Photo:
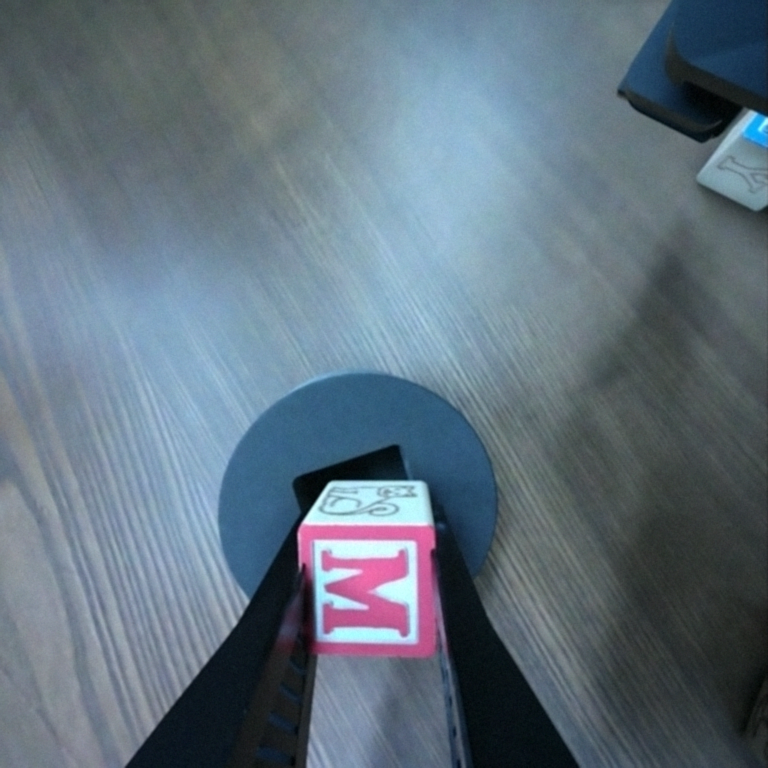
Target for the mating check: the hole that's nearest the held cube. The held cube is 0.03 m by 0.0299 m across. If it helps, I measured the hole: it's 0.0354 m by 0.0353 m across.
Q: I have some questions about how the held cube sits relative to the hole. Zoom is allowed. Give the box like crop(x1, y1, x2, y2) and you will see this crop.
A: crop(240, 350, 520, 630)
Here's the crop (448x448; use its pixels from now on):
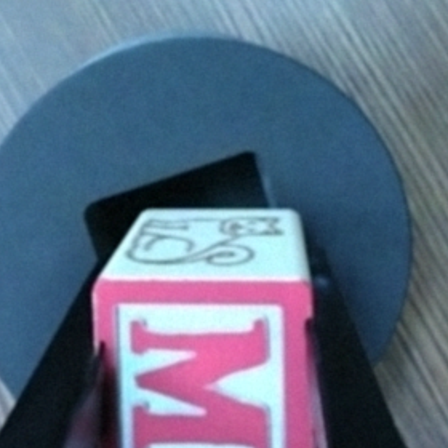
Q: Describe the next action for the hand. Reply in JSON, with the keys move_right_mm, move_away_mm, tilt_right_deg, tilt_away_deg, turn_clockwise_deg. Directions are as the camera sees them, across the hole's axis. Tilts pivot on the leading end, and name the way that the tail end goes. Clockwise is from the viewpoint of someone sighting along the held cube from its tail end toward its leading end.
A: {"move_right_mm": -3.4, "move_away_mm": -3.7, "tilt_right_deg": 10, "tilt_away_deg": 3, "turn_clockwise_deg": -16}
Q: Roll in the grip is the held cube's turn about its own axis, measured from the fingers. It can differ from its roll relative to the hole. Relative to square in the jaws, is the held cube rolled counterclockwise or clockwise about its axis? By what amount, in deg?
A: clockwise, 1.6°
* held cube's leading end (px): (220, 288)
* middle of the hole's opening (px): (197, 261)
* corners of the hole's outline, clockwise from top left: (79, 206), (258, 147), (309, 314), (137, 375)
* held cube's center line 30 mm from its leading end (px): (203, 383)
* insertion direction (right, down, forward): [-0.11, -0.08, 0.99]
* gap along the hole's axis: 5.0 mm
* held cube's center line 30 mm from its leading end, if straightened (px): (241, 388)
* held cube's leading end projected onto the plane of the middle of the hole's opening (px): (218, 276)
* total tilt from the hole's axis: 10.1°
